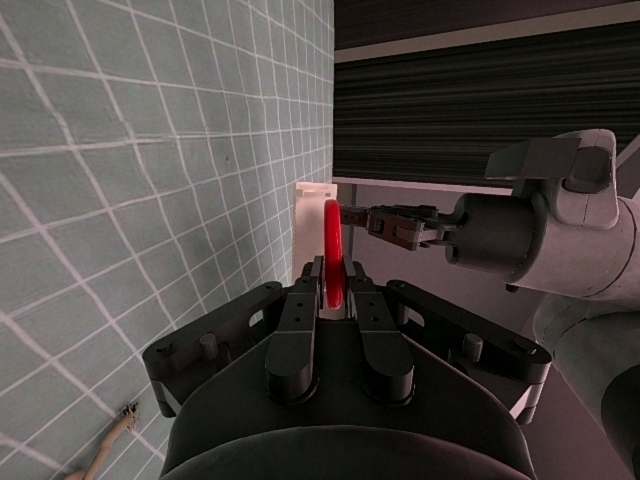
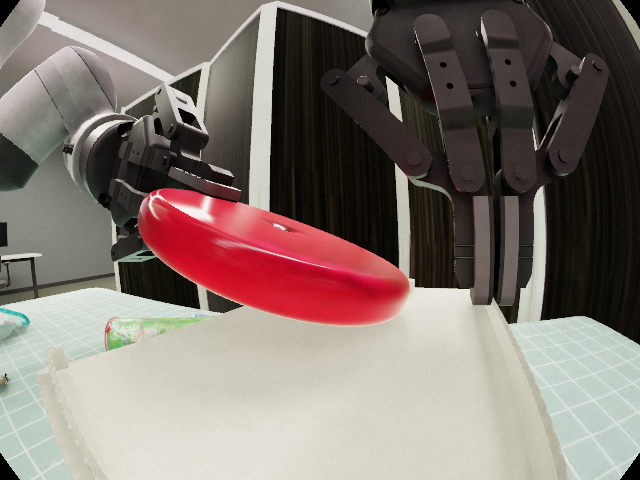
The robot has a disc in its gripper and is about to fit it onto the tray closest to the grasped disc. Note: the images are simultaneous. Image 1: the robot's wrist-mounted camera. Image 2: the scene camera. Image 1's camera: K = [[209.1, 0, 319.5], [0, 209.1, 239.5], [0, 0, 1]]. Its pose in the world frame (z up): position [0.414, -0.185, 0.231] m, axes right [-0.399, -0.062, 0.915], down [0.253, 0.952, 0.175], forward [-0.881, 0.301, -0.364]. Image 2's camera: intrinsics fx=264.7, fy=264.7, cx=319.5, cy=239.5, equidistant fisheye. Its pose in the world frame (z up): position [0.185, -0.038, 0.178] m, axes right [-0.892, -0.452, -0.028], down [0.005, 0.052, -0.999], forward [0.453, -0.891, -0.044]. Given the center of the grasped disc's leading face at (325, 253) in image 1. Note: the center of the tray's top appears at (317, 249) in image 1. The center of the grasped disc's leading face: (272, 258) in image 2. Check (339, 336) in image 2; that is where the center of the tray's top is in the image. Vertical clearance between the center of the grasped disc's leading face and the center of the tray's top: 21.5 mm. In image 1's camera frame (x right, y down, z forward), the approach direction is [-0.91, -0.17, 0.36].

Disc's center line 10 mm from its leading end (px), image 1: (336, 253)
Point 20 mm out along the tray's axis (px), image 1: (334, 253)
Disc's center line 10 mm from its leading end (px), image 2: (281, 232)
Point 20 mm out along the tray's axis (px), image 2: (338, 270)
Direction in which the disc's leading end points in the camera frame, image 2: [-0.34, 0.93, 0.12]
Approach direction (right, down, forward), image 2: [0.03, 1.00, 0.04]
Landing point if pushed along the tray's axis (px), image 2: (275, 314)
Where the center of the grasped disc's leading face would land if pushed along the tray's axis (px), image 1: (305, 249)
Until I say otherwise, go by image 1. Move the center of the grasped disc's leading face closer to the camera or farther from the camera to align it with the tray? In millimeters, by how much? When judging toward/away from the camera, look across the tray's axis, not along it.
Farther, 32 mm
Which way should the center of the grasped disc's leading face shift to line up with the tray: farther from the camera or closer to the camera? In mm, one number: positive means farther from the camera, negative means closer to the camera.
32
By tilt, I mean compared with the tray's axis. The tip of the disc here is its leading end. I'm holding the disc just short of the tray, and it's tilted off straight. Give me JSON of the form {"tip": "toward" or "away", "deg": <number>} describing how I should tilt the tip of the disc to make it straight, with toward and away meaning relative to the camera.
{"tip": "away", "deg": 18}
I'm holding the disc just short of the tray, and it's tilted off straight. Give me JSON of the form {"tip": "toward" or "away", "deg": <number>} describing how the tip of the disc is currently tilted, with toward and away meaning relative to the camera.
{"tip": "toward", "deg": 18}
